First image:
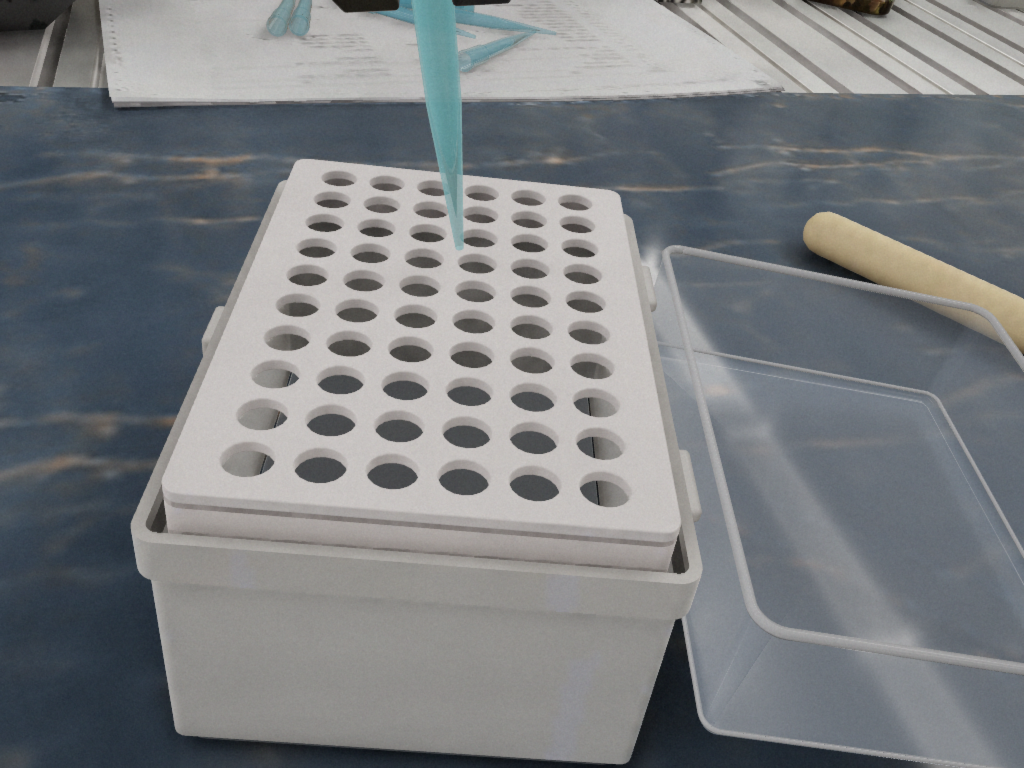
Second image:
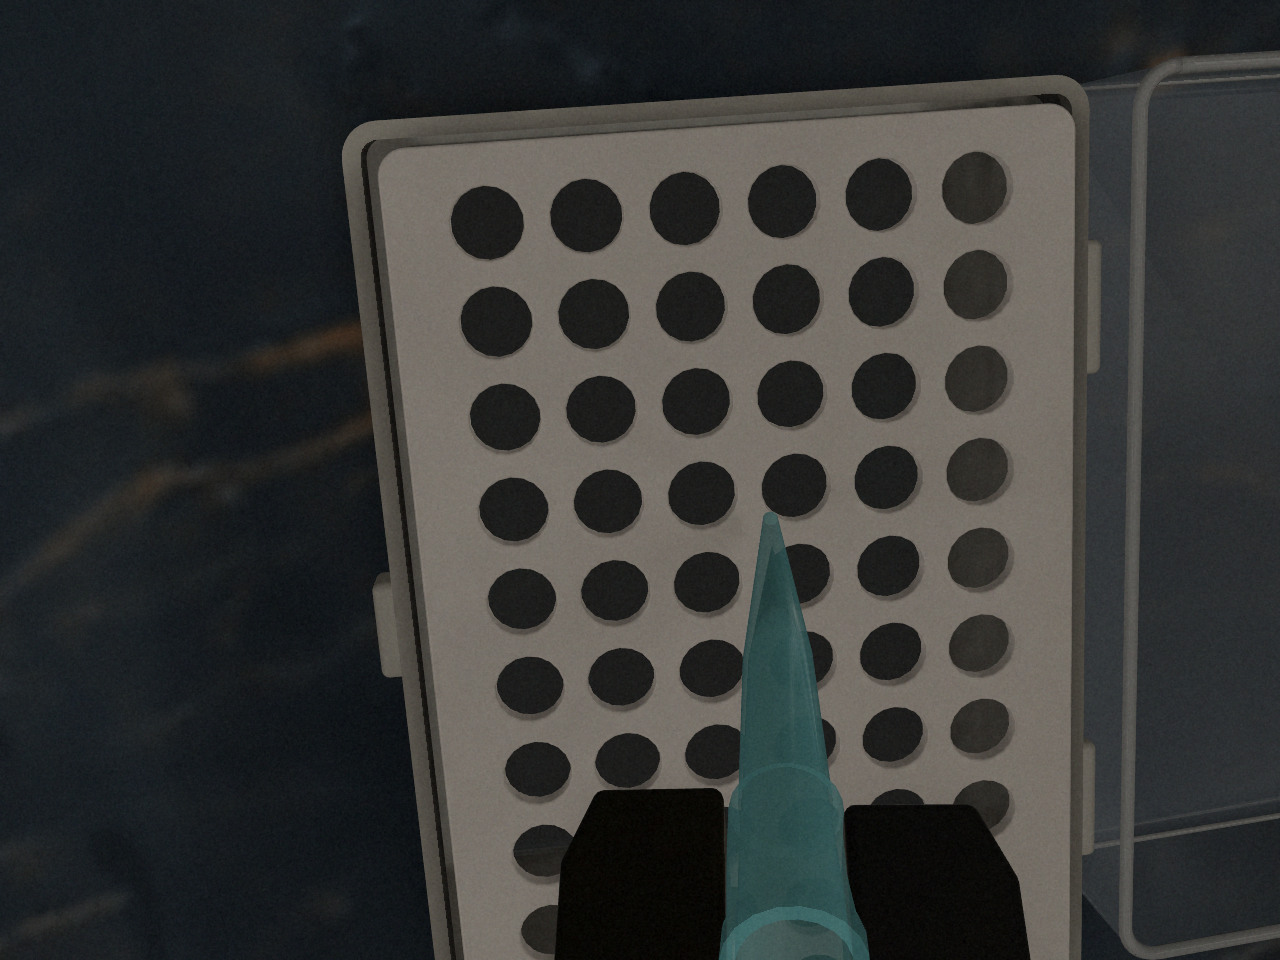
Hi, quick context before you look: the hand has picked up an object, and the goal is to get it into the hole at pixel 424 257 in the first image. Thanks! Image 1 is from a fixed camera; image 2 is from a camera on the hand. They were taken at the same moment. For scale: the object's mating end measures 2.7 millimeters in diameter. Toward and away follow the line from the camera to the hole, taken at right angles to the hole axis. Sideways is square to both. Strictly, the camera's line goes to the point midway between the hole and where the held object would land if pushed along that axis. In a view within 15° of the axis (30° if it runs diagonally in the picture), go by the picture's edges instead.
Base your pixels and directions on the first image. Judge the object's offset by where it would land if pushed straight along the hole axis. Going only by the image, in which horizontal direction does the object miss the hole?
Rightward
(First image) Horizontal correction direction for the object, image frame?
left
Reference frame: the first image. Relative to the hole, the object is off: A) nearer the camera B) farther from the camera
A
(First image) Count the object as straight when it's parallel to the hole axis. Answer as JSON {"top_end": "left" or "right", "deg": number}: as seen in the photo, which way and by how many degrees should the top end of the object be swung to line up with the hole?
{"top_end": "right", "deg": 9}
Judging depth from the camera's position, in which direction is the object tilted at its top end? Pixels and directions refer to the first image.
Toward the camera's position
